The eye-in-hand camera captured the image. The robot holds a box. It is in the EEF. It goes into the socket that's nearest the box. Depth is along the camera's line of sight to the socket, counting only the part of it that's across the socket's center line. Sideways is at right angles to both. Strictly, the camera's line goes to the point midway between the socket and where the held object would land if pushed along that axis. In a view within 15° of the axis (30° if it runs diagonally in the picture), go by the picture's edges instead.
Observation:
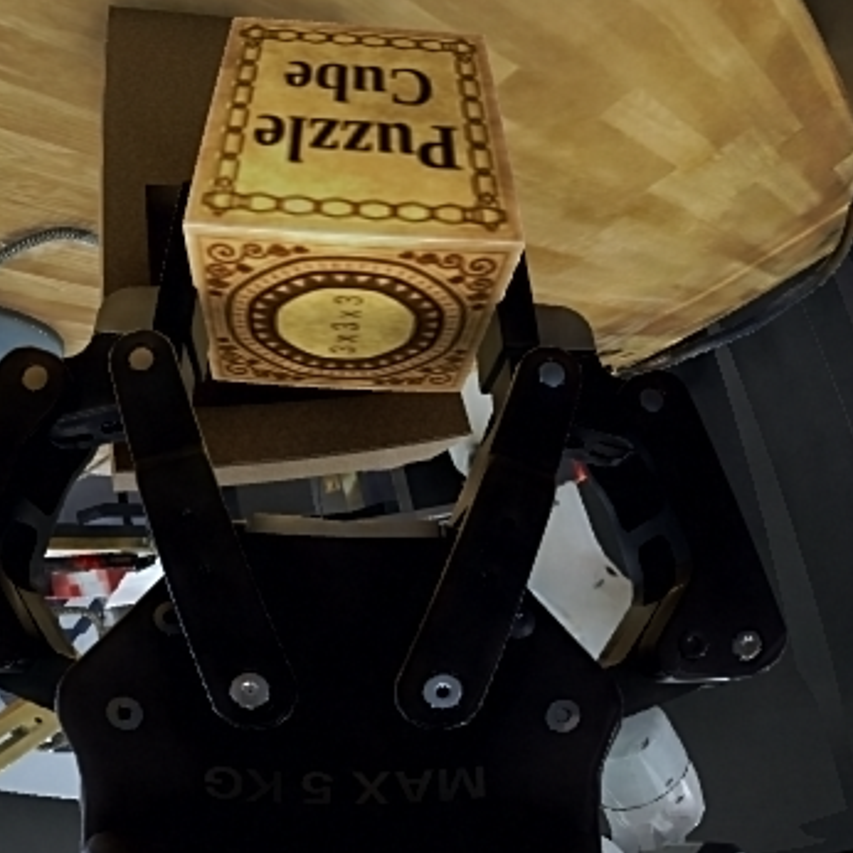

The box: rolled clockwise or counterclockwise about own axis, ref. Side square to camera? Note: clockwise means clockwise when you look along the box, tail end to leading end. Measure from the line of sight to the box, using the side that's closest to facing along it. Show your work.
Across its leading end, its midline runs from [227, 274] to [452, 287]
Square to the camera, that would run from [228, 269] to [453, 292]
So it's rolled about 3° counterclockwise
Answer: counterclockwise

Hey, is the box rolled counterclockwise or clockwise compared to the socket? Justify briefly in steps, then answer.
Across its leading end, its midline runs from [227, 274] to [452, 287]
Matched to the socket, that would run from [227, 298] to [447, 264]
So it's rolled about 14° clockwise
Answer: clockwise

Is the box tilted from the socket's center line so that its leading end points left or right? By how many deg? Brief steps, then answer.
Leading end at [340, 282]
50 mm back along its center line: [355, 142]
If it were straight, that would be at [418, 169]
The difference has a component of 68.5 px left
At about 5.01 px/mm, that's 68.5 / 5.01 = 13.7 mm
Its tail end leans asin(13.7 / 50) = 16° that way, so its leading end points right
Answer: right, 16°

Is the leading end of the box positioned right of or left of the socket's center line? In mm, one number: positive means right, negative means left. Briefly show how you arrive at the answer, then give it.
Leading end at [340, 282], socket at [265, 287]
Gap along the axis ≈ 11.2 mm
Pushed straight in, it lands at [327, 301]
Its miss has a component of 59.7 px right
Scale that way ≈ 3.8 px/mm
Offset = 59.7 / 3.8 = 15.7 mm
Answer: 15.7

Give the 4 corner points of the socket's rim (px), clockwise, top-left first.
[145, 184], [349, 190], [397, 391], [160, 408]

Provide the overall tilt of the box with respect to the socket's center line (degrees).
16°
